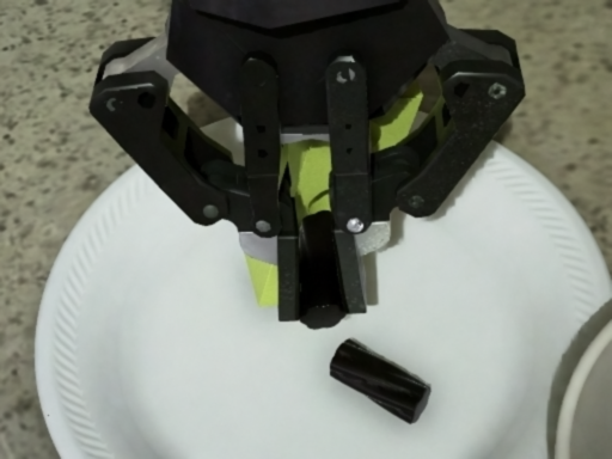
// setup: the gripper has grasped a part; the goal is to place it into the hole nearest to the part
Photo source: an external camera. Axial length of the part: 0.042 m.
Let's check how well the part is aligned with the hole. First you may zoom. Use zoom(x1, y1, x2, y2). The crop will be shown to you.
zoom(240, 130, 440, 330)
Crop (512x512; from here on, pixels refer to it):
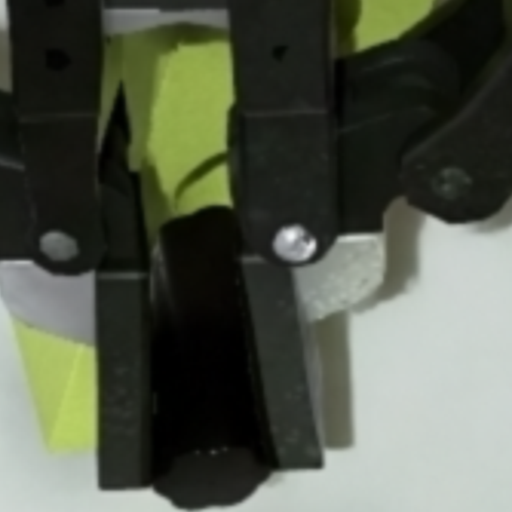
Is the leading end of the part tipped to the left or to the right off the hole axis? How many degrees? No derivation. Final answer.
Right, 12 deg
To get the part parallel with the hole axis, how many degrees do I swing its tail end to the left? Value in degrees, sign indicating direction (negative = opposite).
-12
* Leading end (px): (208, 232)
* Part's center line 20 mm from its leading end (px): (213, 350)
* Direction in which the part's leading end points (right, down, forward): [-0.03, -0.81, 0.59]
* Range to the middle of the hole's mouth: 49.1 cm
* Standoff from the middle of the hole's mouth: 0.58 cm
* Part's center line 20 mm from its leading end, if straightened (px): (244, 345)
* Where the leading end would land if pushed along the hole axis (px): (198, 200)
